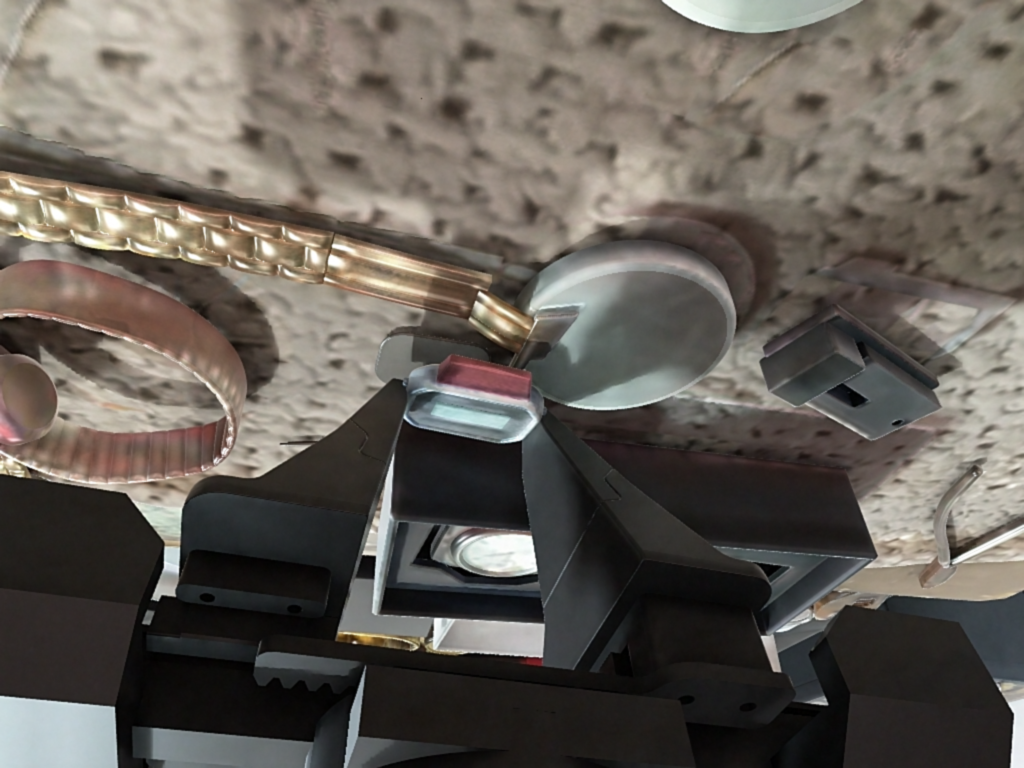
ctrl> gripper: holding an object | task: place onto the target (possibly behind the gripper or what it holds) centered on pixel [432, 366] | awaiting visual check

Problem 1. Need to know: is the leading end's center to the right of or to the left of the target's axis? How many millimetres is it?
10.7 mm right
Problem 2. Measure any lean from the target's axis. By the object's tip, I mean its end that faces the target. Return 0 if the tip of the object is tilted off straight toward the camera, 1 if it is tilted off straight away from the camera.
0
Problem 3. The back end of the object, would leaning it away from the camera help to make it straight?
No
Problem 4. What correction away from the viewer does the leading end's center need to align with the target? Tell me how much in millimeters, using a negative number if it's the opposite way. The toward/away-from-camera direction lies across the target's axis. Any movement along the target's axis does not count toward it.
1.9
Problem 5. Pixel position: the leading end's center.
(472,392)
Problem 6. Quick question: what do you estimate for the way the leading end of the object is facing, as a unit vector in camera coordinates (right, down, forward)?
[0.09, -0.89, 0.44]
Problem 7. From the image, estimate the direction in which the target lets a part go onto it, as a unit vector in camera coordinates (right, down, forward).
[-0.05, -0.79, 0.61]
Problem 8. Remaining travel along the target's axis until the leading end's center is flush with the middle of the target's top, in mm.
10.2 mm
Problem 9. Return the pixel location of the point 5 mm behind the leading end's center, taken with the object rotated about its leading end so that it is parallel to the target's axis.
(473,408)
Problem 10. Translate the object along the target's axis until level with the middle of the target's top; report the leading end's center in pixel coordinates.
(472,362)
